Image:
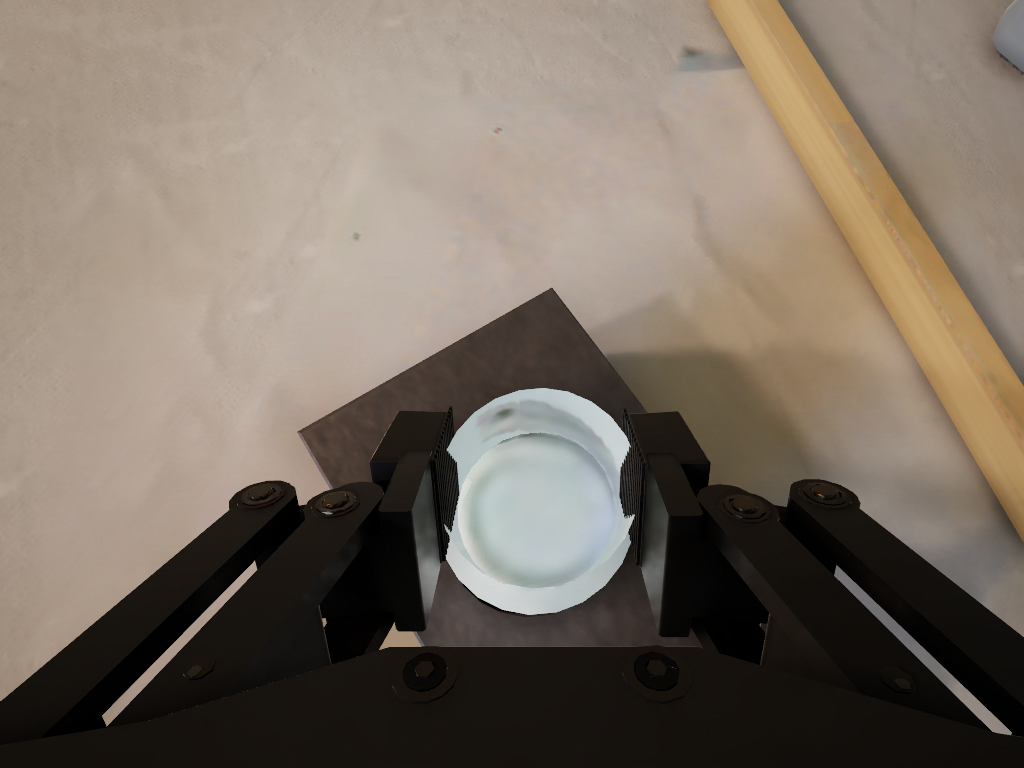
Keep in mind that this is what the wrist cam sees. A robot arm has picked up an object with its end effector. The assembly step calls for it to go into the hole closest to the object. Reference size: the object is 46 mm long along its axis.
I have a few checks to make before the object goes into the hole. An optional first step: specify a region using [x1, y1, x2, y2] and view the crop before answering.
[360, 370, 720, 730]
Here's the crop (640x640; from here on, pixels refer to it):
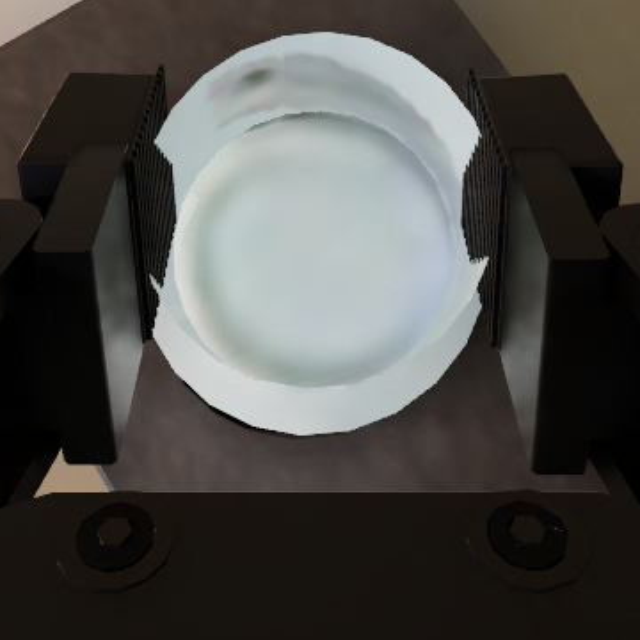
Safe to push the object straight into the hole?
Not yet. Swing the object's tail end 8° to the right, pivoting on its leading end. Then slide it straight in.
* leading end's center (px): (310, 269)
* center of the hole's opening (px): (305, 272)
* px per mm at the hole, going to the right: 7.8
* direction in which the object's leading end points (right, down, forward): [0.04, 0.34, 0.94]
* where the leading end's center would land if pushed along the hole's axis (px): (307, 272)
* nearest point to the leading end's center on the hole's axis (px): (307, 270)
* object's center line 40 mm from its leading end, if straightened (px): (371, 216)
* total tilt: 8°
